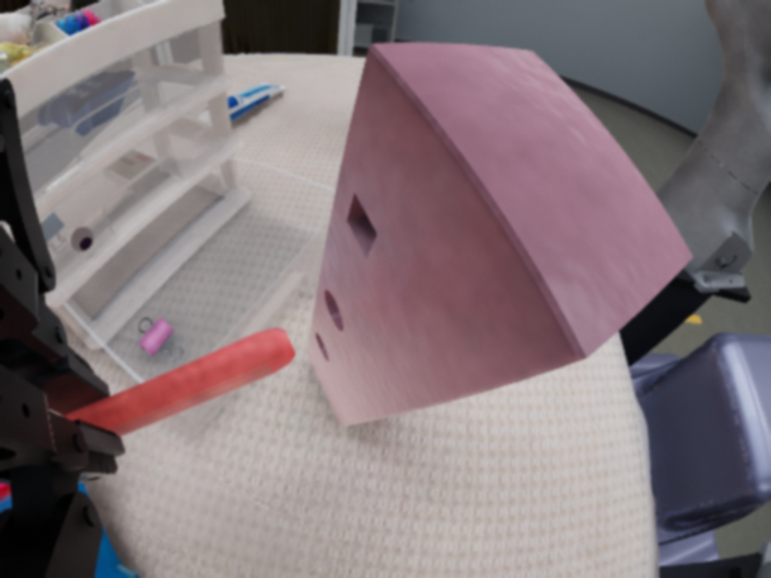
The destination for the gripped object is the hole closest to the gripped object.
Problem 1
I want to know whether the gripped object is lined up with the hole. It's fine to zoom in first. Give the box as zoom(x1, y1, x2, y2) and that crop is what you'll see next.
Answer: zoom(110, 150, 440, 480)
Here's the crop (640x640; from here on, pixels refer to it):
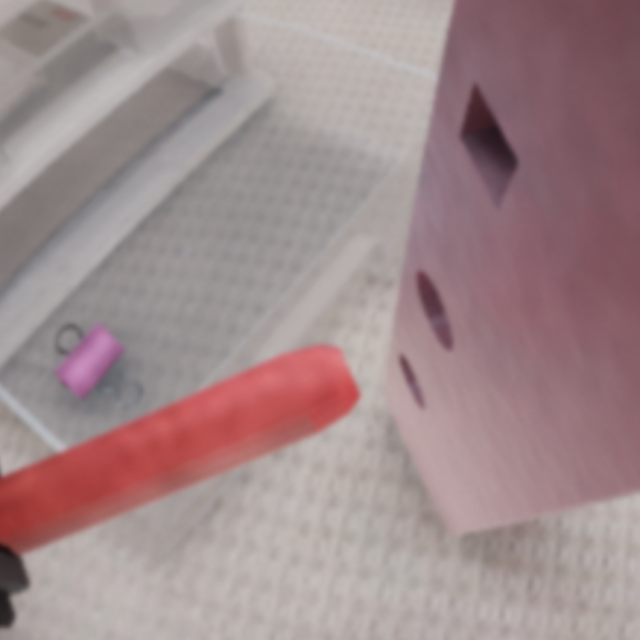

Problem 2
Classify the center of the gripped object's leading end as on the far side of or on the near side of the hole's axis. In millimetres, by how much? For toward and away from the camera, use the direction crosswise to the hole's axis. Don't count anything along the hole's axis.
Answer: Can't tell exactly from this view: somewhere between 7 mm to the near side and 3 mm to the far side. A closer look or another angle would help.

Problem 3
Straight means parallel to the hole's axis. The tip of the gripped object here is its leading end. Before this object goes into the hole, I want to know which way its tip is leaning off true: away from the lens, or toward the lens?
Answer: Toward the lens

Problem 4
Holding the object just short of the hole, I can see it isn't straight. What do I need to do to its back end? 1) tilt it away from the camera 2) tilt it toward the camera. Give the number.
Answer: 2

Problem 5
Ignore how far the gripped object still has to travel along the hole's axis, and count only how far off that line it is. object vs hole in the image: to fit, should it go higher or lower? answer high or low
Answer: high

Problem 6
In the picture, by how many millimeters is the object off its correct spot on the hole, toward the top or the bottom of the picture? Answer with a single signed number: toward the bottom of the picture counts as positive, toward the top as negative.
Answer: +5 mm

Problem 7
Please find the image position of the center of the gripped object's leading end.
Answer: x=351, y=371

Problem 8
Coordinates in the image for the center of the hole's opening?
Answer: x=433, y=310

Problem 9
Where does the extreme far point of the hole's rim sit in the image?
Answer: x=425, y=314

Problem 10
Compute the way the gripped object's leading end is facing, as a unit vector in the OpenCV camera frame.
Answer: [0.88, -0.36, 0.29]

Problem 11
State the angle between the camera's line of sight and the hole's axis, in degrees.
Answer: 76.9°

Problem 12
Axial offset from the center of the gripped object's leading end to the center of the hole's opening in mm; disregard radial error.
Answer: 18 mm

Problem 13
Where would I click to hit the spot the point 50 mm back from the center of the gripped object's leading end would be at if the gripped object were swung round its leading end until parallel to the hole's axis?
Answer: x=85, y=475

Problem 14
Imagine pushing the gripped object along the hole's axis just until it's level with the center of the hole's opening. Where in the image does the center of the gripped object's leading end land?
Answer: x=447, y=333

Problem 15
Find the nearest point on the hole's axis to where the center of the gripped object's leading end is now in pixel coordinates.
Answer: x=339, y=347
